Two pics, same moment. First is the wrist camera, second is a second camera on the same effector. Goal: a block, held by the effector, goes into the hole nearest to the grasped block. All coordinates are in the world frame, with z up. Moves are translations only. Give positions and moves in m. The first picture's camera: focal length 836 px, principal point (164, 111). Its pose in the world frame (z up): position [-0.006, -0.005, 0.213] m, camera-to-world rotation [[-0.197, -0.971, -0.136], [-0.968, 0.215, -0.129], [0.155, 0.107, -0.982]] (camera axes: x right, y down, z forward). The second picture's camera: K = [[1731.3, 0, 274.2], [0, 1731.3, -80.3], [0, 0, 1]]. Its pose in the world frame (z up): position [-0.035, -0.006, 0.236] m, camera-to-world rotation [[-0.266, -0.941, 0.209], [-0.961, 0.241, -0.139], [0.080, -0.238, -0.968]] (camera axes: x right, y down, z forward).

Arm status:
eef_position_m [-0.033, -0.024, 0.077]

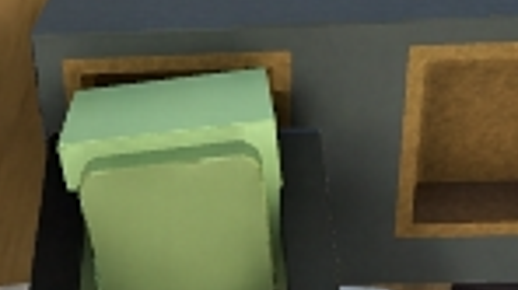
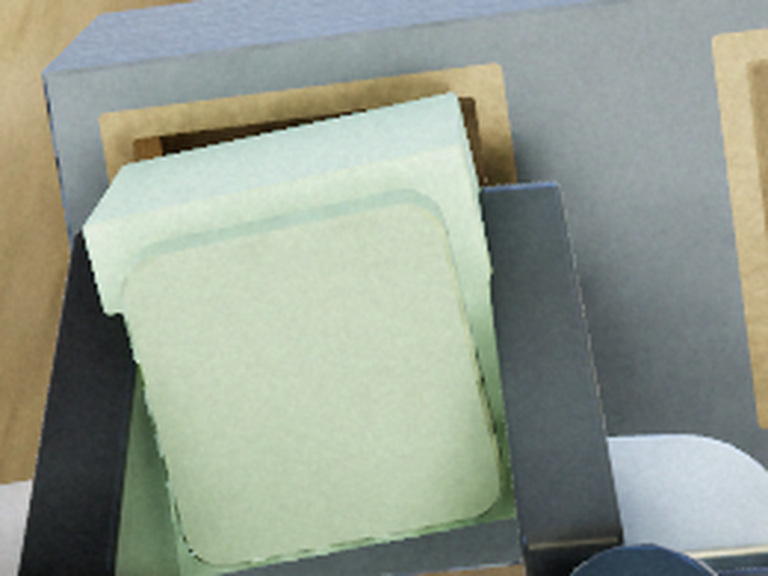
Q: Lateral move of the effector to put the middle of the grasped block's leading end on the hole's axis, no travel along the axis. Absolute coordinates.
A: [-0.033, -0.024, 0.077]
